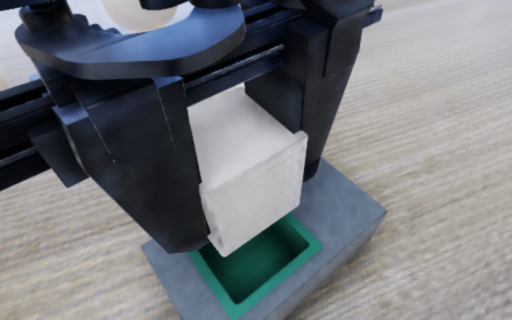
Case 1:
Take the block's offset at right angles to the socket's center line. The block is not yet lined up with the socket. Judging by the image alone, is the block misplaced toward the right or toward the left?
Toward the left
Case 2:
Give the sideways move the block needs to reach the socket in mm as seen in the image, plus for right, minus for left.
+2.1 mm
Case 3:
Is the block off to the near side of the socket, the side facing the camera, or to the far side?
far
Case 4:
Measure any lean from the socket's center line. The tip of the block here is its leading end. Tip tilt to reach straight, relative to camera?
4° away from the camera.
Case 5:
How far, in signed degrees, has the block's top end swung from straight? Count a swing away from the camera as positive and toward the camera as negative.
+4°
